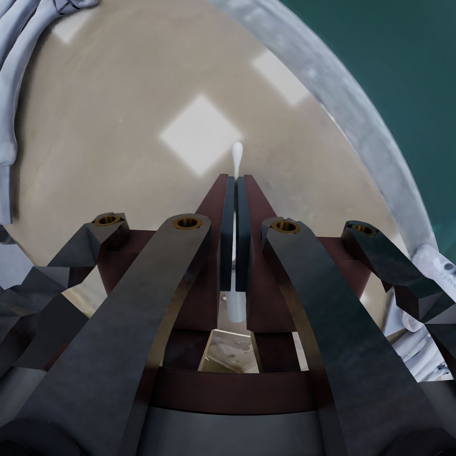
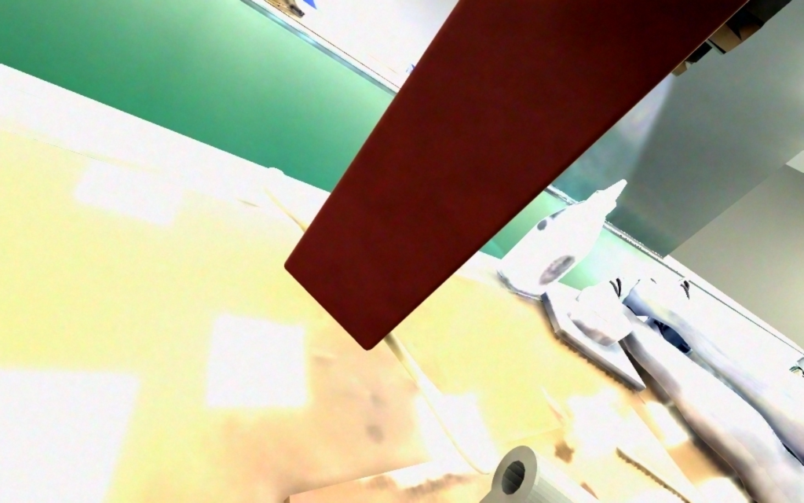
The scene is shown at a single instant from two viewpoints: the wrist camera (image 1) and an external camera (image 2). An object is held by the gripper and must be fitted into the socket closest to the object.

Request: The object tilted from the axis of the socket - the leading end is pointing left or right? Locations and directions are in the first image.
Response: left

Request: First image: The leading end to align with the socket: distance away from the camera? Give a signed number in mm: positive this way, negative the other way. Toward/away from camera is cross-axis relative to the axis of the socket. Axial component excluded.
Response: -2.8

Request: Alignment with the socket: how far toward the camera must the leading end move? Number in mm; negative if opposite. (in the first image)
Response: 2.8

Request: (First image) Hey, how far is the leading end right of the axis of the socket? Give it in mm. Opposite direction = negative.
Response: 0.3

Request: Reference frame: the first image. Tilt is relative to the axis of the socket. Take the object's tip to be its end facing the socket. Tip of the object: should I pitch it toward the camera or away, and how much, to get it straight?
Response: Toward, 14°

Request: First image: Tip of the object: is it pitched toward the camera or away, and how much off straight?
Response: Away, 14°

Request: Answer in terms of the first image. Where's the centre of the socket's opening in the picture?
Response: (232, 267)

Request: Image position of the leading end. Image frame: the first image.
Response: (232, 260)

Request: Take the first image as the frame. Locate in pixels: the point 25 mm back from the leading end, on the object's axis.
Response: (233, 226)

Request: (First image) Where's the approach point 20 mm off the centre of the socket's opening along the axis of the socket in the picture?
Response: (229, 237)

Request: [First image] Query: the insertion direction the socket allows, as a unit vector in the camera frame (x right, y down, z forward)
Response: [0.10, 0.92, 0.37]

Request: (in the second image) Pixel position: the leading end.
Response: (489, 472)

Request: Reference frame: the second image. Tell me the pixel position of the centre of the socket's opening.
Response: (513, 477)

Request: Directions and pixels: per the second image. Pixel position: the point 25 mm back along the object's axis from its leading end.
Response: (410, 366)

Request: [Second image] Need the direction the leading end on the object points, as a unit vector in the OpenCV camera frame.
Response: [0.59, 0.80, 0.01]

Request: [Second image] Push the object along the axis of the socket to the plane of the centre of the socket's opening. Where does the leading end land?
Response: (502, 482)

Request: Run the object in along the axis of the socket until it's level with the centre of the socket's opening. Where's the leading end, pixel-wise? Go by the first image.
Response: (232, 264)
